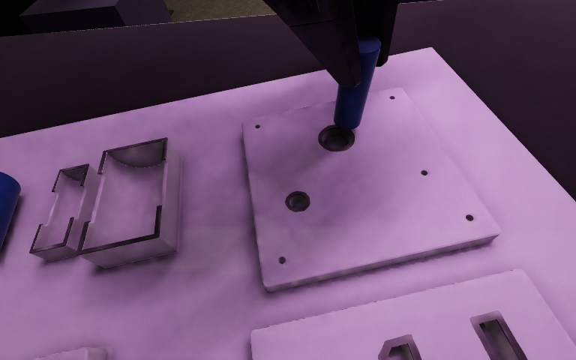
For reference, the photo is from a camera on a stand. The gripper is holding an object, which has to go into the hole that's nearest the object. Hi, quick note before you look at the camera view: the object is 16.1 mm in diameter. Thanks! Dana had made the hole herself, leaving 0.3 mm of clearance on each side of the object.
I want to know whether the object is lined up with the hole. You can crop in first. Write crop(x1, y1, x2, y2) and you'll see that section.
crop(270, 30, 420, 180)
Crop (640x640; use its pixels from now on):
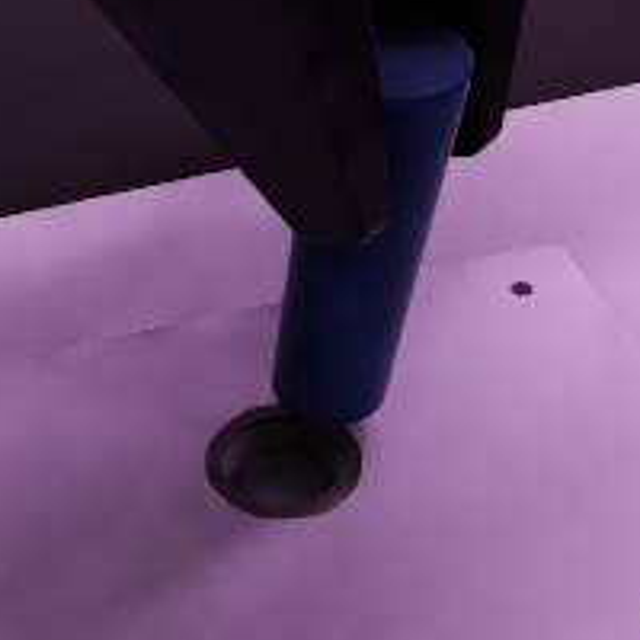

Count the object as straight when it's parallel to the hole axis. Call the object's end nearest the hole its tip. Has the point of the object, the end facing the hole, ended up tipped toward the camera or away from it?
Away from it

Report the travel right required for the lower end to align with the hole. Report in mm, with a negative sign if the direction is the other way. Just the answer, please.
-6

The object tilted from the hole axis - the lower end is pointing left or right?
Left

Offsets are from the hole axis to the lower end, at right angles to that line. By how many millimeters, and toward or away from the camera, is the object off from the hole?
8 mm away from the camera.

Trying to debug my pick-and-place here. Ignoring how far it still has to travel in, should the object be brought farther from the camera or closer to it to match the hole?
Closer

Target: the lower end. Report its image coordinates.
[328, 384]

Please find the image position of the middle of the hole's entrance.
[282, 459]

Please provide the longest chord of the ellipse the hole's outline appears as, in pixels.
123

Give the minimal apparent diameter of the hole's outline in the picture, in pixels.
88

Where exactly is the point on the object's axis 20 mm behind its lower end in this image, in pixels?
[351, 273]

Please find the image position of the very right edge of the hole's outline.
[344, 462]

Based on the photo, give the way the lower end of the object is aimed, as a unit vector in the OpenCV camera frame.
[0.04, 0.51, 0.86]

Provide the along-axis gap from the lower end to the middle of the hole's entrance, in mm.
7

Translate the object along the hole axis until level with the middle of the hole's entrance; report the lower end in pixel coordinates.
[325, 418]

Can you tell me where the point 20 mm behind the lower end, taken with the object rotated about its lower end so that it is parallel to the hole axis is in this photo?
[339, 267]
